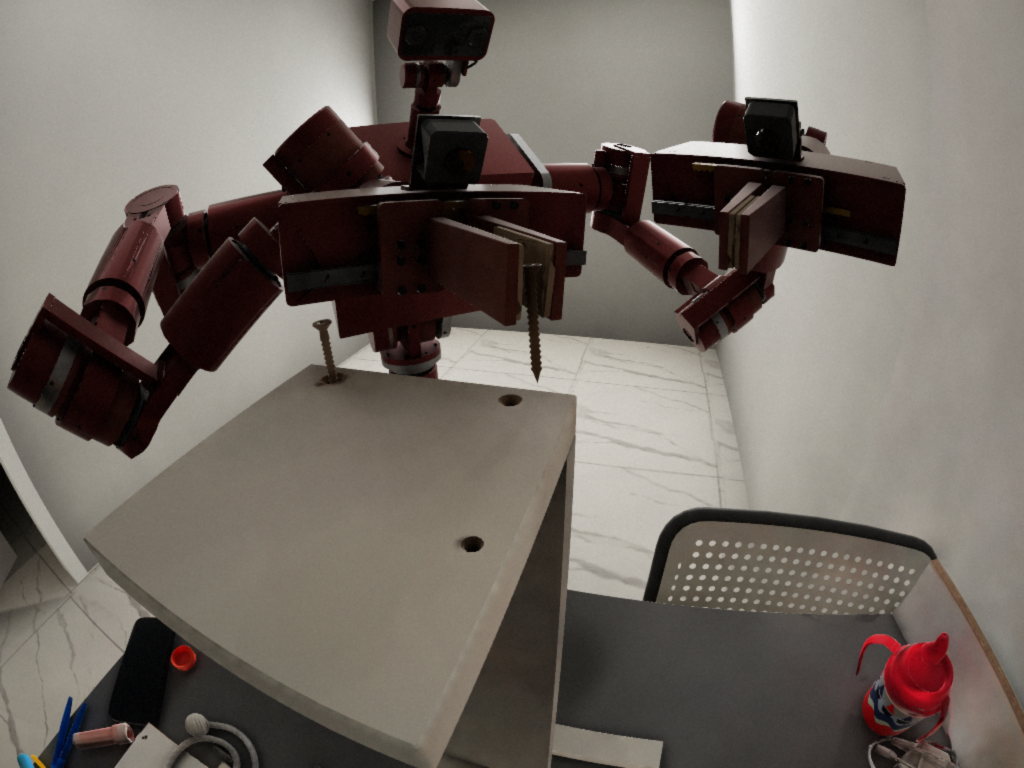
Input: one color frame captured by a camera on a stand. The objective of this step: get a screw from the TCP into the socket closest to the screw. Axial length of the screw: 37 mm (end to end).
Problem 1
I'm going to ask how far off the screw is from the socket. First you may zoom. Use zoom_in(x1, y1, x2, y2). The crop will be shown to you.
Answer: zoom_in(440, 290, 610, 460)
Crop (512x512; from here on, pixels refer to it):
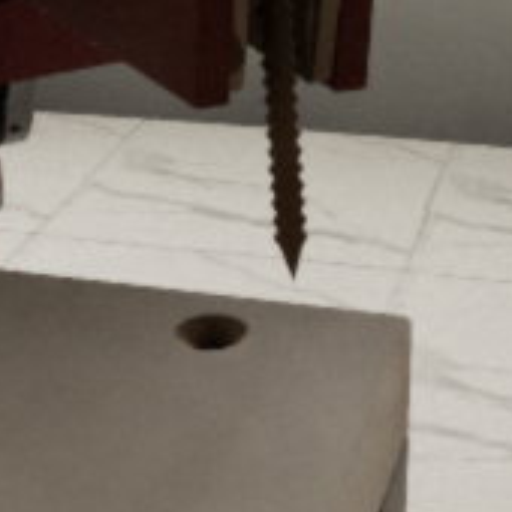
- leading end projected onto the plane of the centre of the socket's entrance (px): (294, 324)

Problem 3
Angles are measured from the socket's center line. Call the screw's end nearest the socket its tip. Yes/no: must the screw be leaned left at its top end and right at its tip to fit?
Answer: no

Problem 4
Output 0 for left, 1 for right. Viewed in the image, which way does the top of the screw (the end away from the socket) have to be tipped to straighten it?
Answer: 1

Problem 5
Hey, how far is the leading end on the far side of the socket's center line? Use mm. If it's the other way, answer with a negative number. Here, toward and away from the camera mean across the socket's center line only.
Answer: +1.0
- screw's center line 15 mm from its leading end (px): (284, 140)
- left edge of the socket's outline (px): (179, 332)
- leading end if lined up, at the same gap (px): (209, 288)

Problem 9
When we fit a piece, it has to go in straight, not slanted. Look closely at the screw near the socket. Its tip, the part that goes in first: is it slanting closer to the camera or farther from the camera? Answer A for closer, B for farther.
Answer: A

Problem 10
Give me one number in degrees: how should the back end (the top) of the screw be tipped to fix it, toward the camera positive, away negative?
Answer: +6°
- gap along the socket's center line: 5.1 mm
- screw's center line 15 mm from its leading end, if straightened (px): (291, 145)
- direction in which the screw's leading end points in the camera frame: [0.08, 0.93, 0.35]
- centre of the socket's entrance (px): (211, 331)
